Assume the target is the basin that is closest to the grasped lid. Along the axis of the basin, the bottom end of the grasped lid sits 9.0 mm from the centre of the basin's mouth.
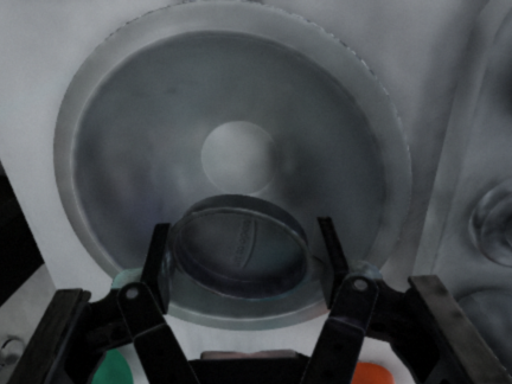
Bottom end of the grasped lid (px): [241, 243]
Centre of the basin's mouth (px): [220, 209]
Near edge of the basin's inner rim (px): [266, 40]
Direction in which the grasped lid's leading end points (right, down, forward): [0.19, -0.72, 0.67]
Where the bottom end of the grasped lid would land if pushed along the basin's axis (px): [244, 233]
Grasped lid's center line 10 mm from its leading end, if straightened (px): [238, 256]

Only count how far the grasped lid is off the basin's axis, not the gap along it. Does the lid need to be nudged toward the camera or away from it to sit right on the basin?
Toward it

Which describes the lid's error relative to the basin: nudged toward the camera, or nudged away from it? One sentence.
It's nudged away from the camera.

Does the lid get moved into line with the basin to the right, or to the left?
left

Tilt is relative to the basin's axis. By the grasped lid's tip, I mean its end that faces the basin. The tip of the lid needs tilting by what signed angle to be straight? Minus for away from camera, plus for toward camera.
-15.0°

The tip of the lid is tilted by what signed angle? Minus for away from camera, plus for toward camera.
+15.0°

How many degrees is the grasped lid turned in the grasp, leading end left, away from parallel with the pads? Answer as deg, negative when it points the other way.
-10.8
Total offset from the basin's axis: 17.0 mm
